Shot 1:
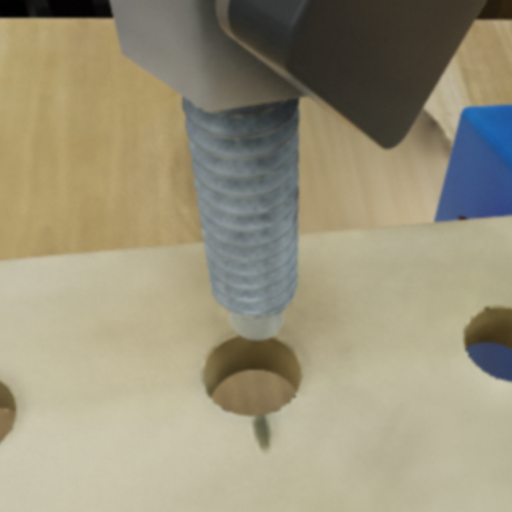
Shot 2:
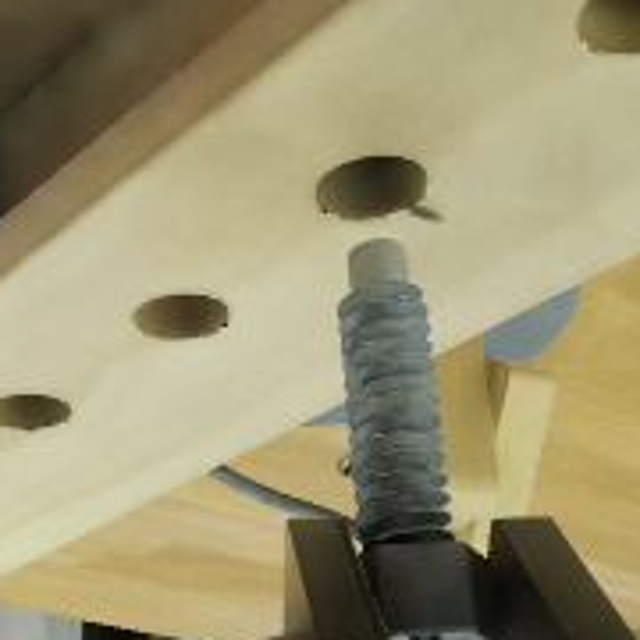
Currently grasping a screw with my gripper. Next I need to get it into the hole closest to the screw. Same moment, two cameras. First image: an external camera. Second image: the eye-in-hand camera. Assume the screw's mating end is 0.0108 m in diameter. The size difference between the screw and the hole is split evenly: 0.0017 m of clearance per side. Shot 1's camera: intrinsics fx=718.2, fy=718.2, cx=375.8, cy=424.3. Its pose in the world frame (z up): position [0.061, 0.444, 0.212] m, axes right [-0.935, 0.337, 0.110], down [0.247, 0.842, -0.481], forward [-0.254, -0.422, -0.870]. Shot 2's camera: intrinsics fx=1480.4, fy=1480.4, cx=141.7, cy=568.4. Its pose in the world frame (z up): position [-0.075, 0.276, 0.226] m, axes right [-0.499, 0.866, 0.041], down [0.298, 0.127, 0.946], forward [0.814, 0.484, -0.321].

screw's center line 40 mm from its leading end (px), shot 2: [408, 558]
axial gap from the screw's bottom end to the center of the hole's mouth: 10.2 mm
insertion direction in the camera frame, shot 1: [-0.11, 0.48, 0.87]
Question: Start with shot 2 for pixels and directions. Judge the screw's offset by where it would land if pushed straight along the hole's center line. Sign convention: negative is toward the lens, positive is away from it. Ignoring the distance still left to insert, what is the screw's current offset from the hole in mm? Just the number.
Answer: -2.2
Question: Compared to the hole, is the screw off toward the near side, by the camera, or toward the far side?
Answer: Toward the near side, 2.2 mm.
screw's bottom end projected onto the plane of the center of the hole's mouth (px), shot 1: [259, 361]
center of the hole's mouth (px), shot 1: [252, 372]
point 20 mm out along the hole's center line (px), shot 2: [386, 330]
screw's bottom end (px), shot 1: [257, 320]
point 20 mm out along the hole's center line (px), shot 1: [246, 285]
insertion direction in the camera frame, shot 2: [-0.04, -0.95, 0.32]
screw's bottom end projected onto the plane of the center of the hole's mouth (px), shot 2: [368, 180]
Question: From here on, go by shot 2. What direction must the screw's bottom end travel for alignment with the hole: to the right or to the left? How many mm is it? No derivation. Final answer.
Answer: right, 0.2 mm
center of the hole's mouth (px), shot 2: [371, 189]
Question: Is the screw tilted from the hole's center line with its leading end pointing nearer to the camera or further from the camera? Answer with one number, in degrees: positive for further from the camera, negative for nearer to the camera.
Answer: -1
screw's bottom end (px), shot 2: [376, 251]
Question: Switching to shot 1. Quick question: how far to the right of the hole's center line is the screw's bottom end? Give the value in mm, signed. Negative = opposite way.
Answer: +1.1
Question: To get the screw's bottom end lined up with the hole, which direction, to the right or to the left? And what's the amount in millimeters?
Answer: left, 1.1 mm
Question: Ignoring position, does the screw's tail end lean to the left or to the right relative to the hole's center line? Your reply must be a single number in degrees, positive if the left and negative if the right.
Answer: +1
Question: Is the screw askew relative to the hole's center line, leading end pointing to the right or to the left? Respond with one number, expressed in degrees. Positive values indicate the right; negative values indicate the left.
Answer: +1
